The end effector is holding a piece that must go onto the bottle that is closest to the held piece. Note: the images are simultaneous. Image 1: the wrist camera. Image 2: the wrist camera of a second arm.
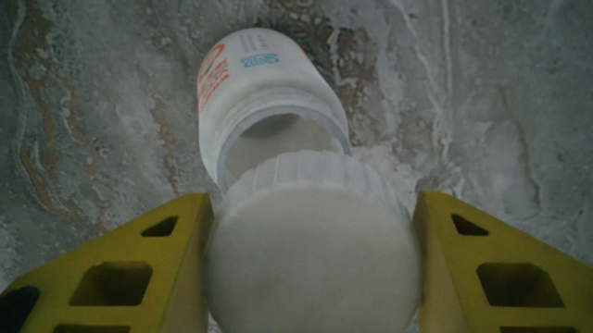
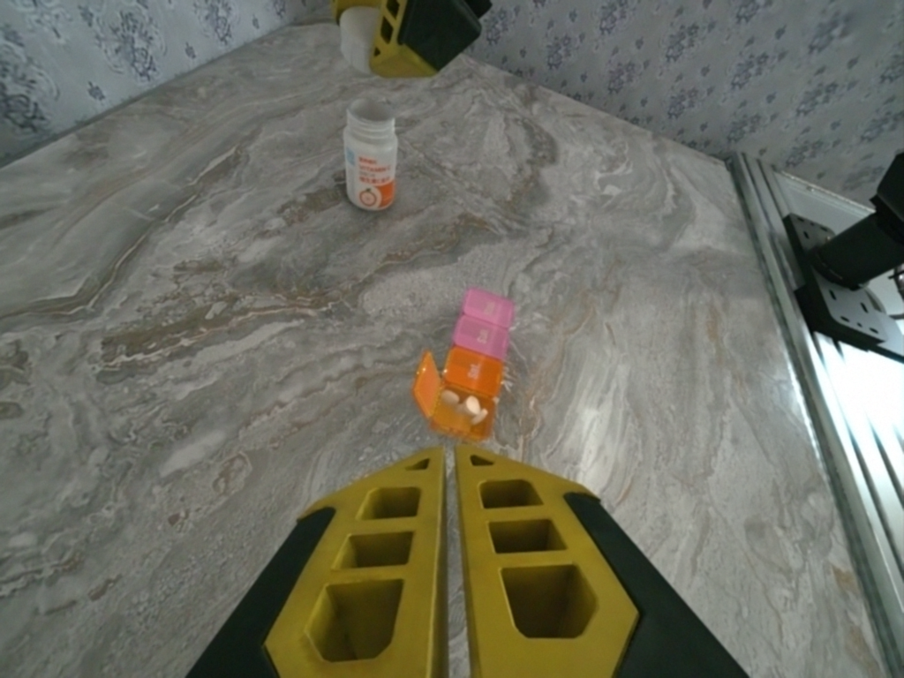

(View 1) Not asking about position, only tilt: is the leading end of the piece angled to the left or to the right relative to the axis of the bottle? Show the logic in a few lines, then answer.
Leading end at (312, 244)
10 mm back along its center line: (312, 269)
If it were straight, that would be at (321, 272)
The difference has a component of 7.9 px to the left
At about 5.25 px/mm, that's 7.9 / 5.25 = 1.5 mm
Its back end leans asin(1.5 / 10) = 9° that way, so its leading end points to the right
Answer: right
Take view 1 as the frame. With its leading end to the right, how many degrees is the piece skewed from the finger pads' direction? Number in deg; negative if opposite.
0
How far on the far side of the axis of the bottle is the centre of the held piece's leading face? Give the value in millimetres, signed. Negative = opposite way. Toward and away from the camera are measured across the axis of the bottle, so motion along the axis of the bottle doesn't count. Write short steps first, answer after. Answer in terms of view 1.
View 1: leading end at (312, 244), bottle at (286, 170)
View 2: leading end at (372, 53), bottle at (371, 109)
Let g be the gap along the axis, d the offset away from view 1's camera, and s the offset to the right in view 1
s ≈ 0.0 mm
In view 1 it looks 16.2 mm out along the axis: 0.44 g + 0.9 d = 16.2
In view 2 it looks 31.7 mm out along the axis: 0.9 g + 0.33 d + 0.3 s = 31.7
Solving: g = 34.9 mm, d = 1.0 mm
Answer: 1.0
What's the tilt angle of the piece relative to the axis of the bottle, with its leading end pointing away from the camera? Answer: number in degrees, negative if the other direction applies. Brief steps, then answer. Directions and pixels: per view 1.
If it were straight, the piece would be seen about 34° from end-on
It's seen about 27° from end-on
Its back end leans 34 - 27 = 7° nearer to the camera, so its leading end points further from the camera
Answer: 7
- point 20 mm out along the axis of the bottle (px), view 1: (298, 207)
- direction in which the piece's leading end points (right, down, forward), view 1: [0.02, -0.34, 0.94]
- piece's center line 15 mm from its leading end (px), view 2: (373, 28)
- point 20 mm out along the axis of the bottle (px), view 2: (371, 79)
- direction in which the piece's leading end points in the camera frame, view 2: [-0.26, 0.31, 0.91]
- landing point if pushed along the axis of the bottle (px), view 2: (372, 109)
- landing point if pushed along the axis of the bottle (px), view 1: (287, 173)
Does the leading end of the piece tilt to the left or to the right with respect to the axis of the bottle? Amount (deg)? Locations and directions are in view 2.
left, 1 degree
